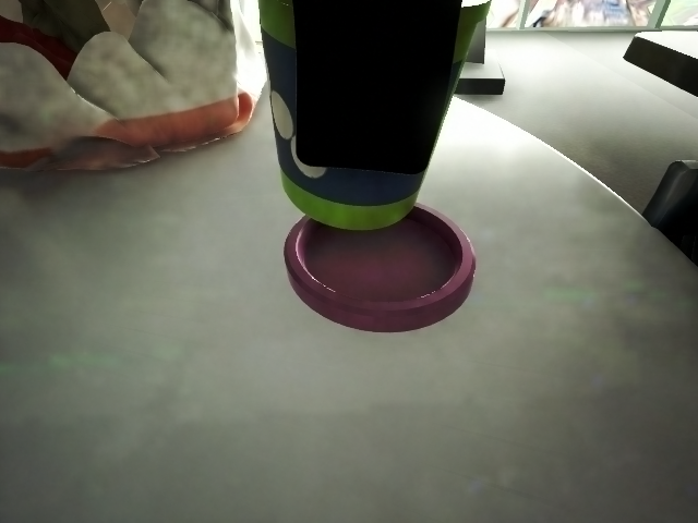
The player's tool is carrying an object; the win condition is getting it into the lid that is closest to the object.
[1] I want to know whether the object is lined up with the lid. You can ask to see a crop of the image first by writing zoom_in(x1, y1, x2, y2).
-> zoom_in(220, 100, 570, 450)
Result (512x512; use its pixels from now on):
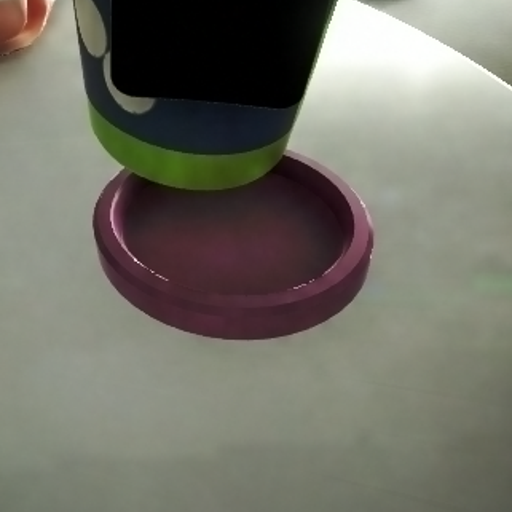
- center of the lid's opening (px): [230, 207]
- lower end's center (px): [188, 125]
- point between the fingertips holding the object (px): [215, 6]
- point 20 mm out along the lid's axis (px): [234, 101]
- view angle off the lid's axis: 54.2 degrees
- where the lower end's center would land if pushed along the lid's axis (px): [189, 169]
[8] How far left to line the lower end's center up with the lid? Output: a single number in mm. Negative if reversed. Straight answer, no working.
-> -7.7
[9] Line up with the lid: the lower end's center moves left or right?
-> right
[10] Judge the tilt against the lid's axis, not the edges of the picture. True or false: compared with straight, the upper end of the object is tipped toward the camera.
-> True
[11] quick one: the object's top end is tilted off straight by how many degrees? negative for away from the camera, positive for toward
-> +6.4°
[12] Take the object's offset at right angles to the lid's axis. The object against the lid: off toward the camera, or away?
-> away
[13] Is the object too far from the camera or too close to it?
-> Too far from the camera, by 12.3 mm.
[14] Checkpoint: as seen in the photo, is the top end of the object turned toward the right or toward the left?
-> right
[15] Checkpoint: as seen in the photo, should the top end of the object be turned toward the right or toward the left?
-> left
